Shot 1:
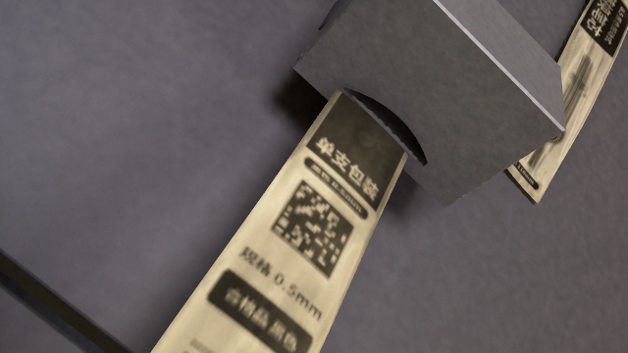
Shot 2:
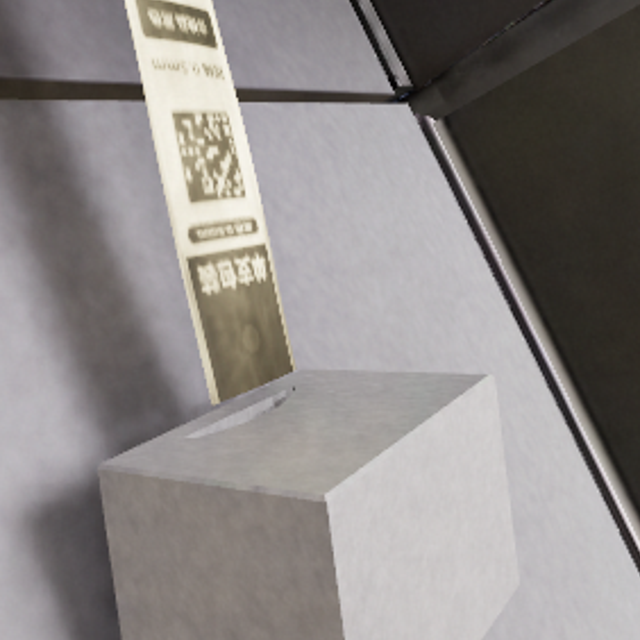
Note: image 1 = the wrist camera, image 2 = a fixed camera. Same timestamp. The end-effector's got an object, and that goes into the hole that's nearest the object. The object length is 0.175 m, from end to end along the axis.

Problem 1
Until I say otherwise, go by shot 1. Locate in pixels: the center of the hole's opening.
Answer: (391, 122)
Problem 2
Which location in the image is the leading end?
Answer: (374, 121)
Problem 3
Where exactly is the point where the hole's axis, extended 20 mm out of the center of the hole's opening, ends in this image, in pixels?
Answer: (375, 163)
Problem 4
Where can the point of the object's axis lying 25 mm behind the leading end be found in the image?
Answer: (342, 178)
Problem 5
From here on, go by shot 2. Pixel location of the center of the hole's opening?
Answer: (255, 410)
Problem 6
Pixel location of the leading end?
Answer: (259, 385)
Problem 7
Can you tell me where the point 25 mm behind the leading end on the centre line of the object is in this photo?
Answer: (231, 248)
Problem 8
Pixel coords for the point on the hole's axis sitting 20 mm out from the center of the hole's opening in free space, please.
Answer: (240, 296)
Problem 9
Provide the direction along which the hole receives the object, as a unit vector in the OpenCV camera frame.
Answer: [0.13, 0.99, 0.04]
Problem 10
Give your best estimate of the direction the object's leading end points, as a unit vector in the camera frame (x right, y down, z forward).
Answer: [0.20, 0.98, -0.04]
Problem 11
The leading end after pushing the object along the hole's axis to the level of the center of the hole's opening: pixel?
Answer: (262, 404)
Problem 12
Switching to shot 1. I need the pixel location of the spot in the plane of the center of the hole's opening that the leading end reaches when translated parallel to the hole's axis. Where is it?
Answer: (377, 115)
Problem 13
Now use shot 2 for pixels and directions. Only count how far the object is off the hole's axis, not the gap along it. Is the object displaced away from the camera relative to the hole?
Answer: Yes
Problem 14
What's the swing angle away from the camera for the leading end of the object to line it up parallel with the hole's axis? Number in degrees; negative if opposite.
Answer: 4.5
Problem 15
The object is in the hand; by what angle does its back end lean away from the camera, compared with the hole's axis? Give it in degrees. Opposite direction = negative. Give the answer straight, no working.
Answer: 4.5
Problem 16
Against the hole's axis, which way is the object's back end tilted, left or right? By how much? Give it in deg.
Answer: 4.2 degrees left
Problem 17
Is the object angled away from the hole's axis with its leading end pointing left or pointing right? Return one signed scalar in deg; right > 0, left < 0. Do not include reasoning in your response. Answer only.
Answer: 4.2
